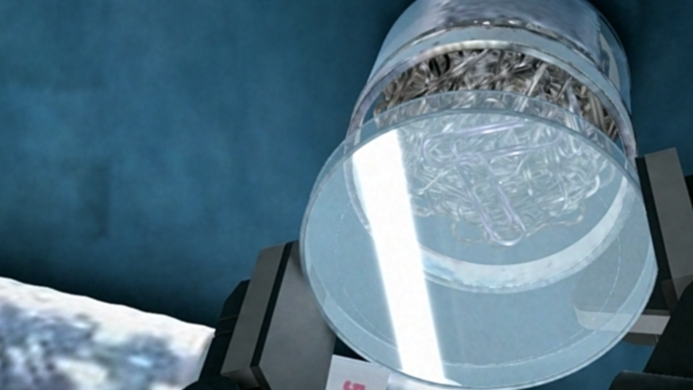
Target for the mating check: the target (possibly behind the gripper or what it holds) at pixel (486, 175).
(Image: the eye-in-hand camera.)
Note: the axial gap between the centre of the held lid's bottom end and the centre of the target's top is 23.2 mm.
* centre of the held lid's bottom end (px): (475, 239)
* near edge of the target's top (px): (508, 40)
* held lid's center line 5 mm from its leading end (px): (475, 256)
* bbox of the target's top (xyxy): [344, 39, 638, 293]
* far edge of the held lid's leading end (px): (453, 364)
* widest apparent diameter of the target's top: 295 px
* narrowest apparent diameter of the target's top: 252 px
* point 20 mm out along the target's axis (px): (477, 229)
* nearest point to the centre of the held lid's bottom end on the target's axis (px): (475, 239)
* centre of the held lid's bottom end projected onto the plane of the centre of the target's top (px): (486, 175)
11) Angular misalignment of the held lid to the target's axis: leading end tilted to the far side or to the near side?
near side
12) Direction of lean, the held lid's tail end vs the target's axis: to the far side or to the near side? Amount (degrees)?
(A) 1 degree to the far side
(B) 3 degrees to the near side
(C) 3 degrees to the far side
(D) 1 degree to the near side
C
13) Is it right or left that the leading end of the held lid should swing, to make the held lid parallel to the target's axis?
right
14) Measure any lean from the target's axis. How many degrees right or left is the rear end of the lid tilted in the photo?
5° right.
